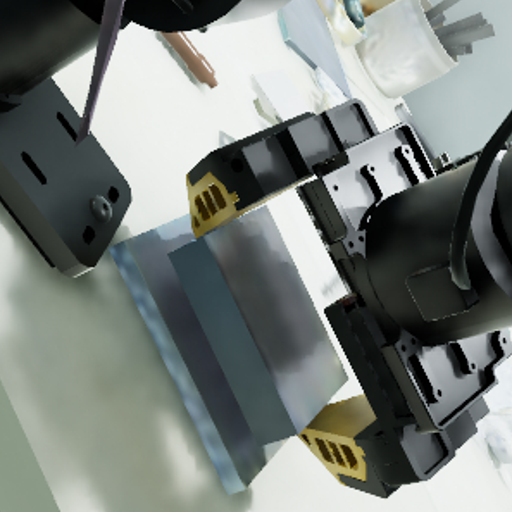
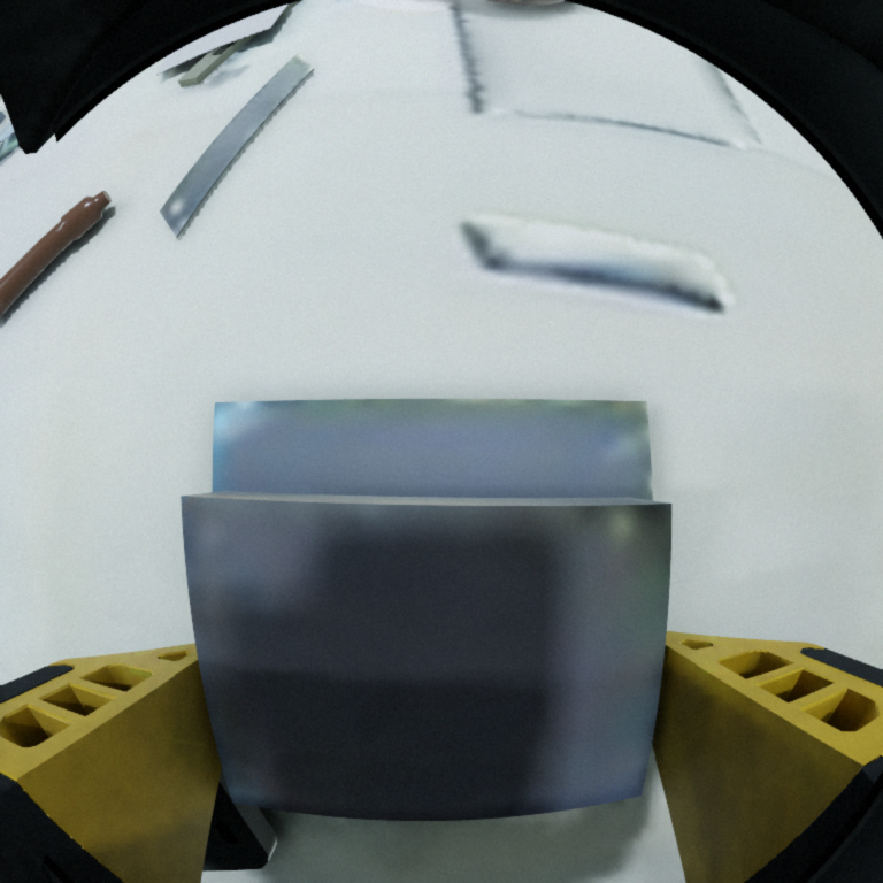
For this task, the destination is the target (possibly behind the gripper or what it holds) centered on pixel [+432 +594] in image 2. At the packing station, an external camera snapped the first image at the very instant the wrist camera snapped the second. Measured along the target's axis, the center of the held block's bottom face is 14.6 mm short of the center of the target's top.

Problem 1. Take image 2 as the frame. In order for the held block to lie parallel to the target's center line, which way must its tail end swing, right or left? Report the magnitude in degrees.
left, 1°
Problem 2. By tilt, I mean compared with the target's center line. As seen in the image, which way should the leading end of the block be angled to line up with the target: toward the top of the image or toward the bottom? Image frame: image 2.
bottom
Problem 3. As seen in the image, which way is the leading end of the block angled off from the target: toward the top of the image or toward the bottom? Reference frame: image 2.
top
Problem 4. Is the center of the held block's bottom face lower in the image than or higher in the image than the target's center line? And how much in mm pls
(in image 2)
lower, 9 mm
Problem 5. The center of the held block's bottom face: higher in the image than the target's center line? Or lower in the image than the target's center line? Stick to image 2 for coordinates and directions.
lower
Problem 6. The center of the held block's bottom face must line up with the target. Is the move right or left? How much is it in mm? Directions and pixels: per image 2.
0 mm
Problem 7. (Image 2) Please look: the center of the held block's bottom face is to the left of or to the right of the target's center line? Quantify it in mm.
0 mm
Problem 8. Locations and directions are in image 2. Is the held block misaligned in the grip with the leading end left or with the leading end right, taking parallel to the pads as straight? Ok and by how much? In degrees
0°
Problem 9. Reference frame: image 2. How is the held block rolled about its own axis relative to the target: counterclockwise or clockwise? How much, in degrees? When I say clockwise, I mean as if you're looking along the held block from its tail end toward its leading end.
0°
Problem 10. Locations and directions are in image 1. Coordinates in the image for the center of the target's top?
(226, 331)
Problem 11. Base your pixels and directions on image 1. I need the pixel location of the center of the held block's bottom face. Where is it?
(245, 325)
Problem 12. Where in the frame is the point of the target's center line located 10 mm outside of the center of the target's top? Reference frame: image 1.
(244, 324)
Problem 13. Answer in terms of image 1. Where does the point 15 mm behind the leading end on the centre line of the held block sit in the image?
(272, 314)
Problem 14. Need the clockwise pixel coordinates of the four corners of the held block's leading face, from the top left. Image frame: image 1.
(165, 250), (233, 219), (315, 391), (258, 446)
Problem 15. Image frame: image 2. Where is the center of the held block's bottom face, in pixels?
(430, 647)
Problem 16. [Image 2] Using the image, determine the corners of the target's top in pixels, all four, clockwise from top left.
(214, 402), (647, 396), (641, 741), (231, 746)
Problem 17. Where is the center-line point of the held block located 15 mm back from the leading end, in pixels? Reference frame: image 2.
(430, 676)
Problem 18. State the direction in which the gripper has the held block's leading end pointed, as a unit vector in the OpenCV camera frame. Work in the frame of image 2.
[-0.02, 0.05, 1.00]
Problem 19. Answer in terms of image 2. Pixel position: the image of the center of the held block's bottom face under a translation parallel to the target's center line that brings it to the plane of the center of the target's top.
(431, 629)
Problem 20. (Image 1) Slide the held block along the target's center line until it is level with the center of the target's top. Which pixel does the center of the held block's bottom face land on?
(218, 336)
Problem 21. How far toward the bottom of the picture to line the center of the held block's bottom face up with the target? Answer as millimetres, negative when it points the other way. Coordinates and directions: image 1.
-1
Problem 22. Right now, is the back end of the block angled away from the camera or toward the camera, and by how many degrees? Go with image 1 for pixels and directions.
Toward the camera, 4 degrees
